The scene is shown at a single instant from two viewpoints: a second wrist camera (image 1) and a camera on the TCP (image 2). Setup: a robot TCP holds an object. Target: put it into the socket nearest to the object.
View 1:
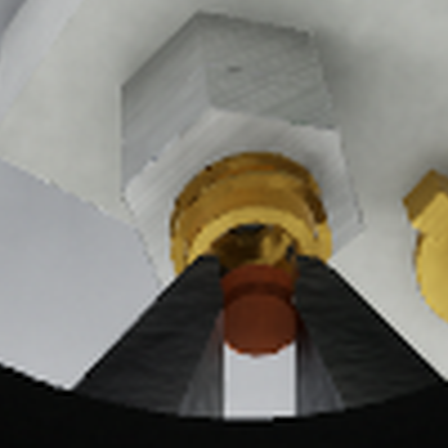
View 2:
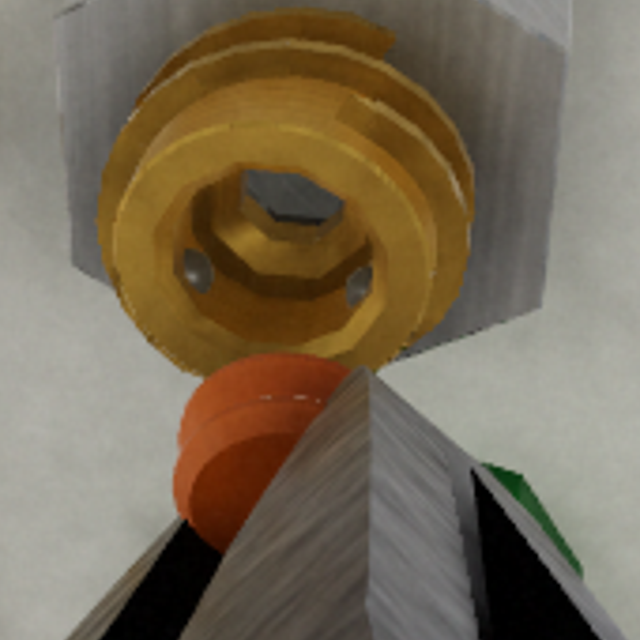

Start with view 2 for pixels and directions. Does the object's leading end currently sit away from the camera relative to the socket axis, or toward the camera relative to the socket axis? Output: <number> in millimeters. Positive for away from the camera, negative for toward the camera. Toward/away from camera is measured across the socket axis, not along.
+1.5
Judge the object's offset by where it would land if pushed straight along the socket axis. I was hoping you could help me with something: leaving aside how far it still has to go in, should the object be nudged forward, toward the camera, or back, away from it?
forward
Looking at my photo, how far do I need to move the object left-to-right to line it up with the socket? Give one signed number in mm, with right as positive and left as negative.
-3.7 mm
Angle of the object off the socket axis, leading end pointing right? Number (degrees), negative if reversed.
-8
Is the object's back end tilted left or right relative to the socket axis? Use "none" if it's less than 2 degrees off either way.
Right
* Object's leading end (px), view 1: (257, 296)
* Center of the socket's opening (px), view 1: (253, 262)
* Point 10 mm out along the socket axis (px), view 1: (260, 306)
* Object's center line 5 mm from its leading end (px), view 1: (258, 317)
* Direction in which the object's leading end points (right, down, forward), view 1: [-0.02, -0.50, 0.87]
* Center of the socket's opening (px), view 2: (268, 268)
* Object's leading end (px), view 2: (287, 425)
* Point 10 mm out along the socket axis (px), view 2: (238, 361)
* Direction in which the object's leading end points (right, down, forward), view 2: [0.05, -0.56, 0.82]
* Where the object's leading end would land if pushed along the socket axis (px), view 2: (319, 304)
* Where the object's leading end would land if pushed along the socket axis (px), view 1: (249, 241)
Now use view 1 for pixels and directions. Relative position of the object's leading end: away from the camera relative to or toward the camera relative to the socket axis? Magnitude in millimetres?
Toward, 4.0 mm
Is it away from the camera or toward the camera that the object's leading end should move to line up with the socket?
Away
